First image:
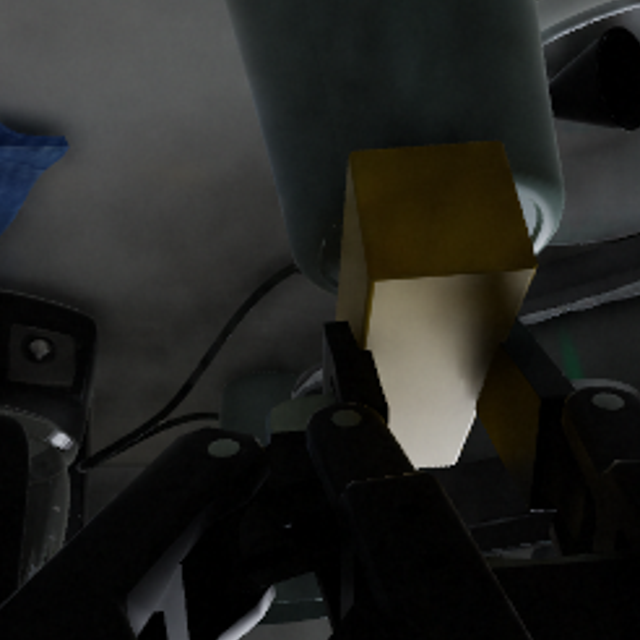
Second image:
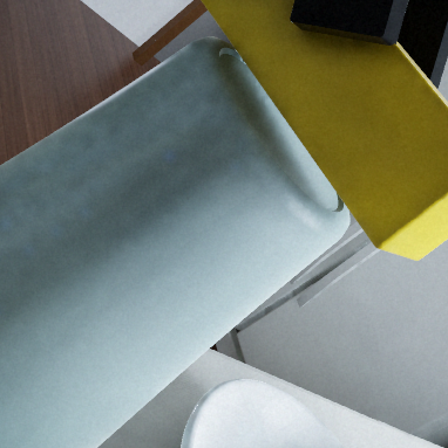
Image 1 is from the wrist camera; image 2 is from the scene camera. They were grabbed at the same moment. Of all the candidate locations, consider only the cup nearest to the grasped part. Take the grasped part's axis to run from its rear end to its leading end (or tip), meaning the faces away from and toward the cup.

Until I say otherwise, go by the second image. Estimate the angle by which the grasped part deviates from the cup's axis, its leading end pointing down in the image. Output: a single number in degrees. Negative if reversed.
5
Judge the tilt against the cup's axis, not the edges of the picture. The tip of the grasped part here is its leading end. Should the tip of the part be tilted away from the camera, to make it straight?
Yes
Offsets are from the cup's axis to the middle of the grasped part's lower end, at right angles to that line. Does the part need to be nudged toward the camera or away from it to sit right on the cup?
Away from it
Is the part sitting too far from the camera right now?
No
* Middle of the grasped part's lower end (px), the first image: (400, 278)
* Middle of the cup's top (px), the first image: (427, 242)
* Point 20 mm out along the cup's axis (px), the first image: (444, 327)
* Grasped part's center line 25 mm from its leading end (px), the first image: (420, 383)
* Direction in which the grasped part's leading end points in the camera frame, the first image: [-0.08, -0.85, 0.52]
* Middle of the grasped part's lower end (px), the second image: (296, 115)
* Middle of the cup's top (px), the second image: (280, 131)
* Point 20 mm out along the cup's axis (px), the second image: (349, 80)
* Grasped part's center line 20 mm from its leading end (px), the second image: (364, 54)
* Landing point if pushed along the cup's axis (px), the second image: (272, 132)
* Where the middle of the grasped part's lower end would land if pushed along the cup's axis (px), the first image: (395, 251)
